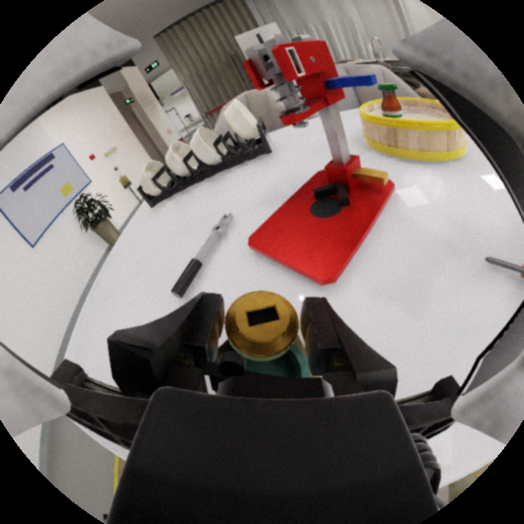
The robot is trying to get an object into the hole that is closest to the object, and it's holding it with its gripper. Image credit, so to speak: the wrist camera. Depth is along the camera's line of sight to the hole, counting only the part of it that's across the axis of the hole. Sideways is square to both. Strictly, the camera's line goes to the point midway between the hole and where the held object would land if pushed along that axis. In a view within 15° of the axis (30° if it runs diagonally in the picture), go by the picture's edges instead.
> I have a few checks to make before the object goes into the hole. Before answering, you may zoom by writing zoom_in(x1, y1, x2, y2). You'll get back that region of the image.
zoom_in(140, 220, 340, 420)
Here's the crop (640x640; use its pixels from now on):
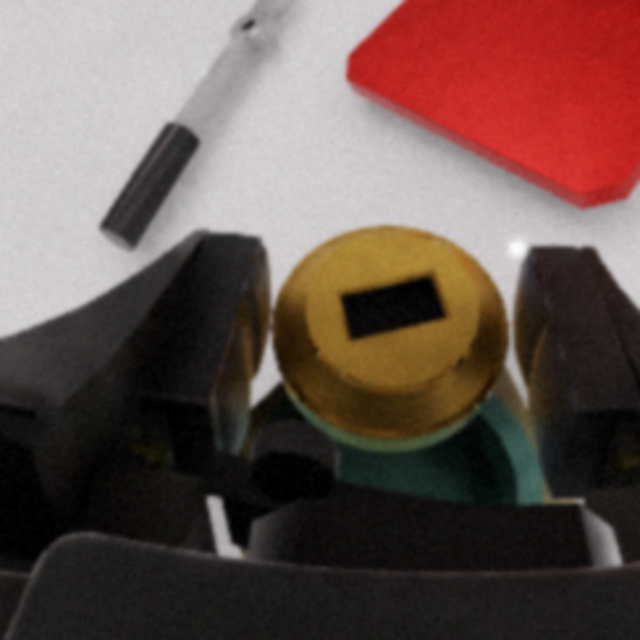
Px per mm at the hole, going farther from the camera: 5.1
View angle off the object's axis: 23°
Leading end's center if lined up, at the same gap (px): (405, 478)
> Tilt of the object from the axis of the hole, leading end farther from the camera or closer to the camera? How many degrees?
Farther, 6°
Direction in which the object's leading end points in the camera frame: [-0.04, 0.65, 0.76]
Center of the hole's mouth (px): (399, 488)
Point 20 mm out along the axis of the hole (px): (420, 456)
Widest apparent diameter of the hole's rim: 242 px
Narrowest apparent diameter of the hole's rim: 223 px
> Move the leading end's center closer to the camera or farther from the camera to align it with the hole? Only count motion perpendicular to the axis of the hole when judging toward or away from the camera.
Closer
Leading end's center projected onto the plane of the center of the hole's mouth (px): (384, 358)
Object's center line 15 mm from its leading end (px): (392, 310)
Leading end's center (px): (389, 344)
